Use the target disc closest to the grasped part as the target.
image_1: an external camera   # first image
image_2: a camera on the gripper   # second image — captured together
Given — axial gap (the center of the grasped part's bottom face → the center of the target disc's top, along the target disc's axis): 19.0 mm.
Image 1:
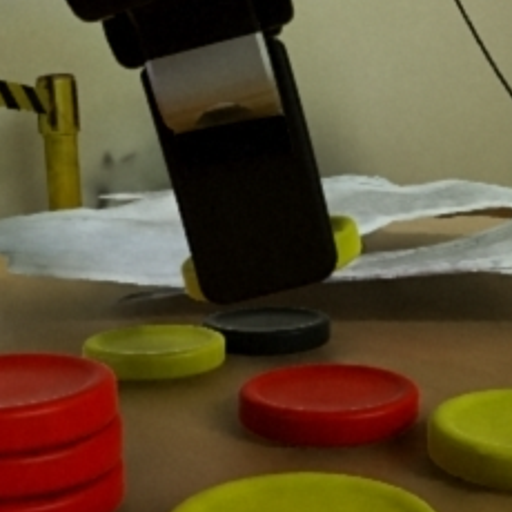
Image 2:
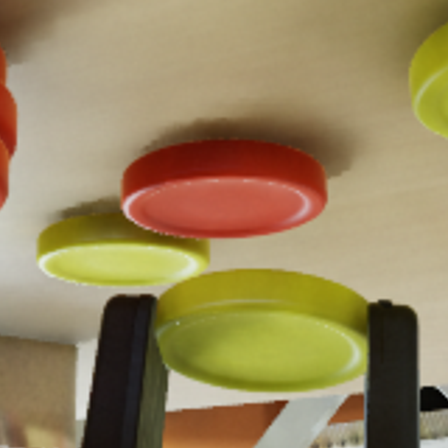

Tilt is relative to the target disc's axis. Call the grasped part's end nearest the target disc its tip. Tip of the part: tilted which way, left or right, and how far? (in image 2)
5° to the right
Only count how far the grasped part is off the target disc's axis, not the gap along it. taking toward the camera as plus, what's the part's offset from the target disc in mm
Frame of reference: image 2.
+9 mm
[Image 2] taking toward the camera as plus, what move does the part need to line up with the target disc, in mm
-9 mm
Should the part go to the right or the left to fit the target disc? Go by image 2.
It should go to the left.
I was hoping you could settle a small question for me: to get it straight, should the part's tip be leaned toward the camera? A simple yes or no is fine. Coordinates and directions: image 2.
Yes
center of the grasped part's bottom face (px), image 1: (274, 271)
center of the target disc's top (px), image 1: (328, 385)
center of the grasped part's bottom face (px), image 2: (265, 317)
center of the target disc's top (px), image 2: (225, 211)
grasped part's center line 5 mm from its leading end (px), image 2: (263, 351)
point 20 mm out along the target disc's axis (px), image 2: (228, 338)
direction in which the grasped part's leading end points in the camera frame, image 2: [0.04, -0.88, 0.47]
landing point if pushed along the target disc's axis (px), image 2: (260, 189)
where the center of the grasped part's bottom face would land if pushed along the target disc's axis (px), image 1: (277, 377)
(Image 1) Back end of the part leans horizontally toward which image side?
Left
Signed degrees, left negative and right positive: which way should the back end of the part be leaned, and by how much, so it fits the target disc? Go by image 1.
+12°
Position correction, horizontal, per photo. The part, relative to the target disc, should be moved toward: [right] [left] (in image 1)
Right
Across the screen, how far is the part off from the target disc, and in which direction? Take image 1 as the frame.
9 mm to the left
